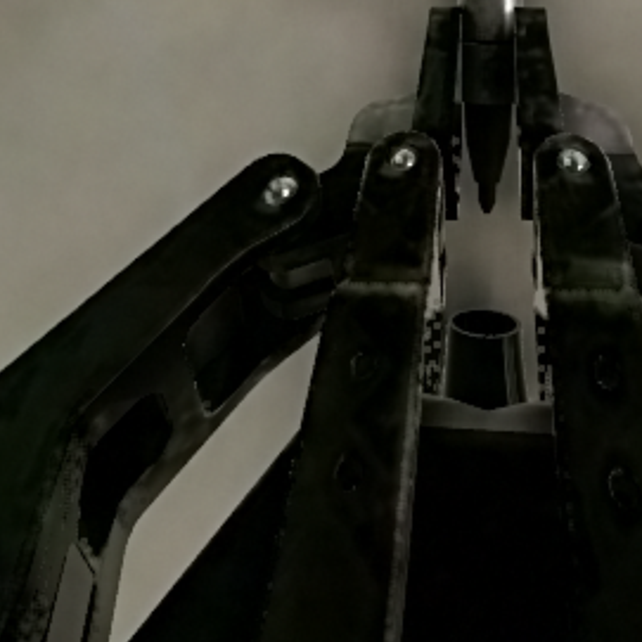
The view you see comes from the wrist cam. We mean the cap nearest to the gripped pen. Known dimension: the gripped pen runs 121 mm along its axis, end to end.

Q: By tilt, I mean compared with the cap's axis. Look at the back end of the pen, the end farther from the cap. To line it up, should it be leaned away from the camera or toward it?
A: Away
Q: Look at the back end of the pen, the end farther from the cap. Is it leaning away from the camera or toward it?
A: Toward it
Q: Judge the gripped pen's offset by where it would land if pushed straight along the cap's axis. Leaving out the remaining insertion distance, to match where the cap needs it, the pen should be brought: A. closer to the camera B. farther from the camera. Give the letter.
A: B
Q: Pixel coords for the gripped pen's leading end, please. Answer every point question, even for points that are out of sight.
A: (486, 214)
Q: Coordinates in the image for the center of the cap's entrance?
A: (484, 322)
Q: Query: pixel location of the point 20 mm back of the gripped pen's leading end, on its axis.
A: (488, 116)
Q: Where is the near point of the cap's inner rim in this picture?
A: (484, 335)
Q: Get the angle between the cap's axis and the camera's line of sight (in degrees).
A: 72 degrees
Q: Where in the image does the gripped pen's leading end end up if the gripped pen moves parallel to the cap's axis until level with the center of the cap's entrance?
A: (484, 330)
